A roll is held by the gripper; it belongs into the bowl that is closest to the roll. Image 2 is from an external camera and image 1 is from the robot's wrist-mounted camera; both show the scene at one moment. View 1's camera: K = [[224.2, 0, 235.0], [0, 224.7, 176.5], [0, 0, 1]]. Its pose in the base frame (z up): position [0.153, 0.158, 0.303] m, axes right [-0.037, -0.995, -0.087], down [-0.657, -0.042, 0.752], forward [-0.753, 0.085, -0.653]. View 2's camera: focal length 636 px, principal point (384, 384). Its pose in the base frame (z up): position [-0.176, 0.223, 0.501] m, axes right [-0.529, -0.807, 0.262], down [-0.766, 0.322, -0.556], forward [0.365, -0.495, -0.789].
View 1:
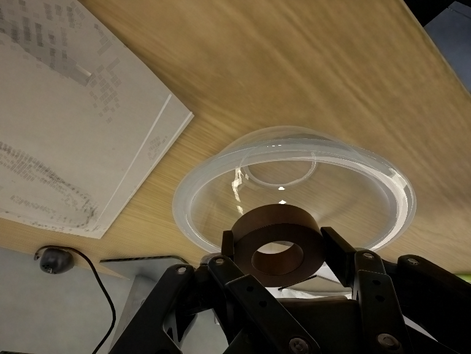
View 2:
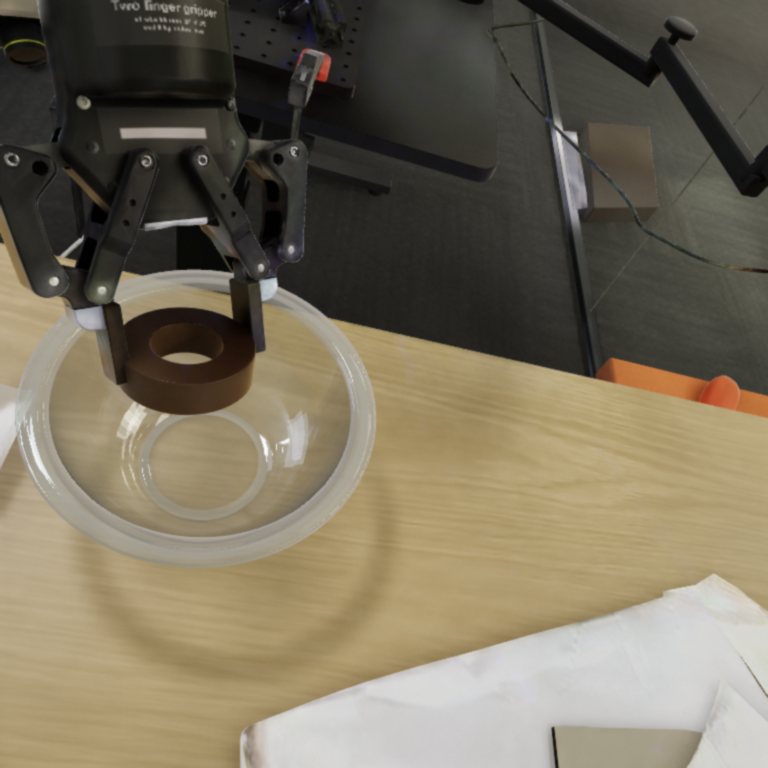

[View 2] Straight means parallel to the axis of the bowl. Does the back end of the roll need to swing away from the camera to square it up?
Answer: No
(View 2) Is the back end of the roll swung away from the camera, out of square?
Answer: Yes
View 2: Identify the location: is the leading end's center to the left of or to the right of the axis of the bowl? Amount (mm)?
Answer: left, 12.3 mm
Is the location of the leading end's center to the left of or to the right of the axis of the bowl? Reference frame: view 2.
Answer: left
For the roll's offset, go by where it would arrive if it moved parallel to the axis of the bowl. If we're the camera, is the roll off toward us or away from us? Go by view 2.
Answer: away from us
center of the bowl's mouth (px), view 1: (283, 230)
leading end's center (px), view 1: (273, 237)
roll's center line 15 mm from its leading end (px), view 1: (276, 254)
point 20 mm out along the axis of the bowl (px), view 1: (284, 254)
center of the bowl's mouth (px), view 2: (210, 394)
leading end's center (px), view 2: (186, 373)
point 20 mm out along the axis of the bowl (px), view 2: (212, 372)
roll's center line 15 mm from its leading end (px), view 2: (187, 348)
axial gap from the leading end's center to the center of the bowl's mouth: 11.6 mm
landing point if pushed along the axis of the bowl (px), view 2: (186, 386)
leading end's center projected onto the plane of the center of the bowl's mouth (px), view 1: (272, 223)
